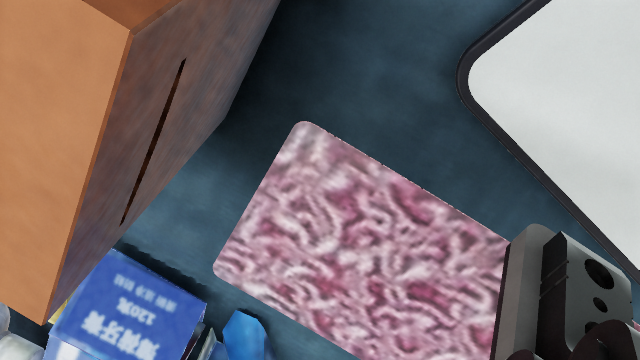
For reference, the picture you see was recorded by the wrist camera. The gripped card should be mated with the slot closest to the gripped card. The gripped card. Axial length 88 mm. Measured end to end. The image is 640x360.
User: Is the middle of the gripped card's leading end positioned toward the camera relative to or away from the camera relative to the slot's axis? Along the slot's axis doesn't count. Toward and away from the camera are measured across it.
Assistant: toward
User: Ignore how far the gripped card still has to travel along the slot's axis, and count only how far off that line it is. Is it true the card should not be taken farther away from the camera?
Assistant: No
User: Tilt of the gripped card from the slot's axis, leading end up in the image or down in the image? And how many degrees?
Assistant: down, 0.3°
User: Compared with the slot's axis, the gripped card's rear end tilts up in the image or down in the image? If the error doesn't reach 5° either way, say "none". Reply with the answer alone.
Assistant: none
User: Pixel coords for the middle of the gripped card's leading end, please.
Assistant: (249, 202)
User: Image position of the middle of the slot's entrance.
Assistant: (151, 149)
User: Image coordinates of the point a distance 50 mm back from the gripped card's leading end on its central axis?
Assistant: (433, 313)
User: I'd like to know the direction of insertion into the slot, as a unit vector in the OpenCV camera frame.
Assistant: [-0.85, -0.53, -0.04]
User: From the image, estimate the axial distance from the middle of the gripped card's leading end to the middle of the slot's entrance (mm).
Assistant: 27.7 mm
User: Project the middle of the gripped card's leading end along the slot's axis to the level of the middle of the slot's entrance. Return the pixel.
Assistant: (145, 138)
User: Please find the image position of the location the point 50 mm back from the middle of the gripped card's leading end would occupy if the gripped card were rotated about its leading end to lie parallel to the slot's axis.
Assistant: (433, 315)
